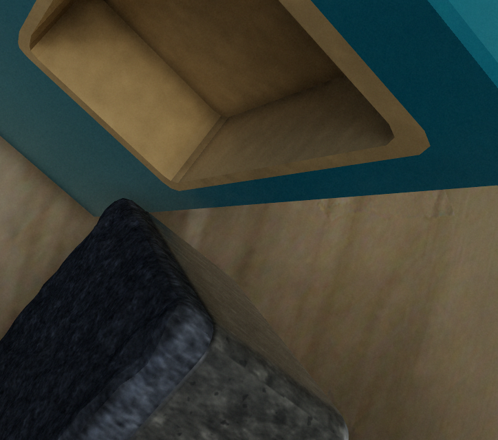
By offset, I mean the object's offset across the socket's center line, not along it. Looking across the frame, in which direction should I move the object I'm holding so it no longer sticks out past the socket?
To the left.

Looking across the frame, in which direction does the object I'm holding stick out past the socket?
To the right.

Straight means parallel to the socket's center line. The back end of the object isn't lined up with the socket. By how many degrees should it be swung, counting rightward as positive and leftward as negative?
+3°

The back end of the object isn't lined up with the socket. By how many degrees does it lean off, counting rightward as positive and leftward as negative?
-3°

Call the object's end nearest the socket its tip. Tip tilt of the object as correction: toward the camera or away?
As correction, the tip should be tilted 21° away from the camera.

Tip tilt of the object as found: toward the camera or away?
As found, the tip is tilted 21° toward the camera.

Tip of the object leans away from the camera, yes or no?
No

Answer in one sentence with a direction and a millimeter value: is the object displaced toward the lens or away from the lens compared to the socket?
It is displaced 16.6 mm away from the lens.
